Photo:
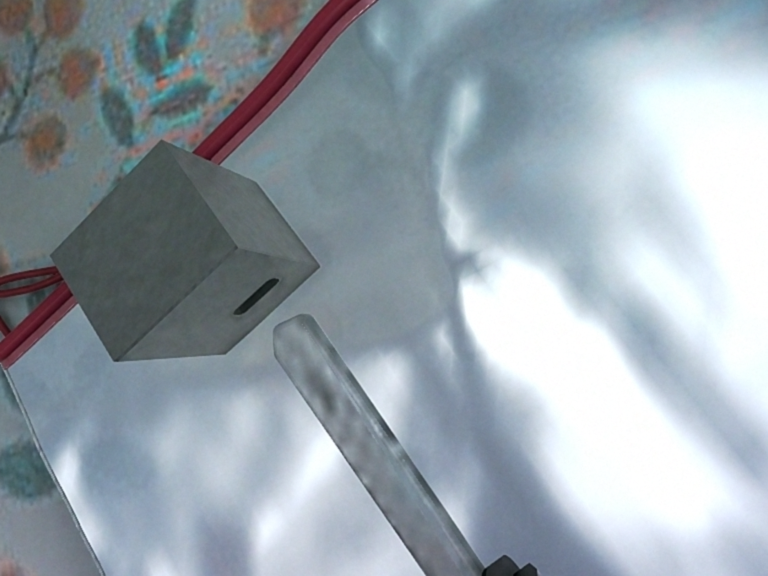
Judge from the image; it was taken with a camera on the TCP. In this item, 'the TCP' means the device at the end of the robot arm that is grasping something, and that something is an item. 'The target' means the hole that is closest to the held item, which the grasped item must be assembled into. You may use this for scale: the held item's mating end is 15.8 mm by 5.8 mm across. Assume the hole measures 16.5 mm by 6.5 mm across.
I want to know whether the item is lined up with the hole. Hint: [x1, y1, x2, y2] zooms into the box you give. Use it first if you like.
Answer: [150, 150, 440, 440]
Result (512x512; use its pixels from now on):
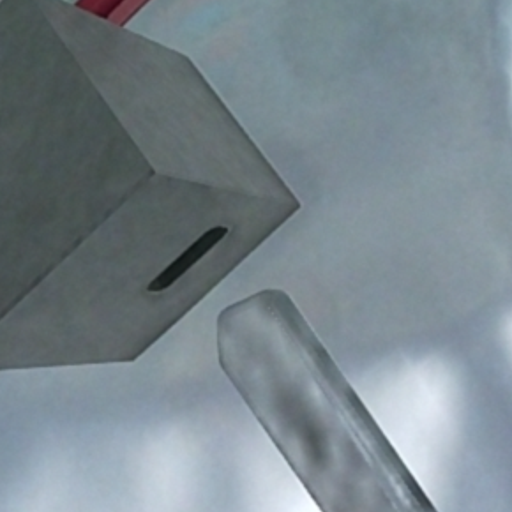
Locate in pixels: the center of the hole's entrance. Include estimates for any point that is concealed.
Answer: [187, 259]
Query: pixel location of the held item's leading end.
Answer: [233, 303]
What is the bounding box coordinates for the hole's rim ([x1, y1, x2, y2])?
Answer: [147, 226, 227, 291]
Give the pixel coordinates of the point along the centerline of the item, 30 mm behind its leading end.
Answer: [340, 456]
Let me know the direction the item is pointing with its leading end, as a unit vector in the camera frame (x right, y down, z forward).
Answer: [-0.59, -0.78, 0.23]
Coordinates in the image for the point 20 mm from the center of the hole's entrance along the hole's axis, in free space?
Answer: [255, 355]
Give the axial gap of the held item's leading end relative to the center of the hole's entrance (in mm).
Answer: 11 mm
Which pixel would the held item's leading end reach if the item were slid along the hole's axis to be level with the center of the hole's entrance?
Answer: [195, 249]
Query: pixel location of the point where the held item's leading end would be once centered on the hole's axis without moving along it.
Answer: [225, 312]
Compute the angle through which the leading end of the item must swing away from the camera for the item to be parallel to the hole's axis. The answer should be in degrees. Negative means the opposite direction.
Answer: 2
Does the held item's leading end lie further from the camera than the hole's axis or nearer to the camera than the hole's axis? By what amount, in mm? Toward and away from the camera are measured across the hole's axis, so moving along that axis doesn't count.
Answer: Nearer, 2 mm
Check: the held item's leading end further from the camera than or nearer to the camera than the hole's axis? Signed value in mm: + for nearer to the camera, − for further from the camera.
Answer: 2
